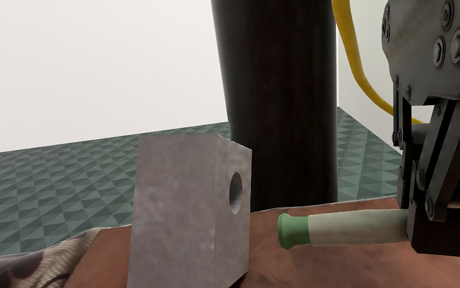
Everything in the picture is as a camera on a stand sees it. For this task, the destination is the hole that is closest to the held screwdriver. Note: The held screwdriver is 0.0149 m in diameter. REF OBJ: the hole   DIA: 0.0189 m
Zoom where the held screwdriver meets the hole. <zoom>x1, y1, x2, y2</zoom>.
<zoom>150, 28, 410, 288</zoom>
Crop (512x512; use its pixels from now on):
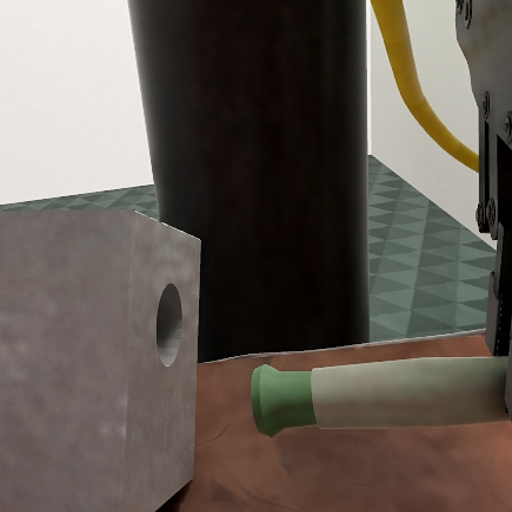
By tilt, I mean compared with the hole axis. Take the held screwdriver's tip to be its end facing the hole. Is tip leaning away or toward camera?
away
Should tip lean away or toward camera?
toward
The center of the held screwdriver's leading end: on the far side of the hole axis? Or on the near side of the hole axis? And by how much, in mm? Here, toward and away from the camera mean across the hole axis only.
near side, 2.1 mm
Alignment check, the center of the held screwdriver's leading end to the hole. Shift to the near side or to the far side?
far side
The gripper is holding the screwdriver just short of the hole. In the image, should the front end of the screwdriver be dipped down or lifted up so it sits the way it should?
up
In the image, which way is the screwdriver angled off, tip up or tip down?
Tip down
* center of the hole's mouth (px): (170, 324)
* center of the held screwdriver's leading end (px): (259, 401)
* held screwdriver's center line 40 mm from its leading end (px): (468, 390)
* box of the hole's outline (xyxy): [156, 283, 182, 366]
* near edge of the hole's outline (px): (156, 321)
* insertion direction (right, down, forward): [-0.94, 0.00, 0.34]
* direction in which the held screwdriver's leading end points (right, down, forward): [-0.92, 0.15, 0.37]
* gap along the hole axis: 21.7 mm
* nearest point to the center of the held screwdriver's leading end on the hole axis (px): (263, 329)
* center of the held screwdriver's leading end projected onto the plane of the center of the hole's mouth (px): (162, 392)
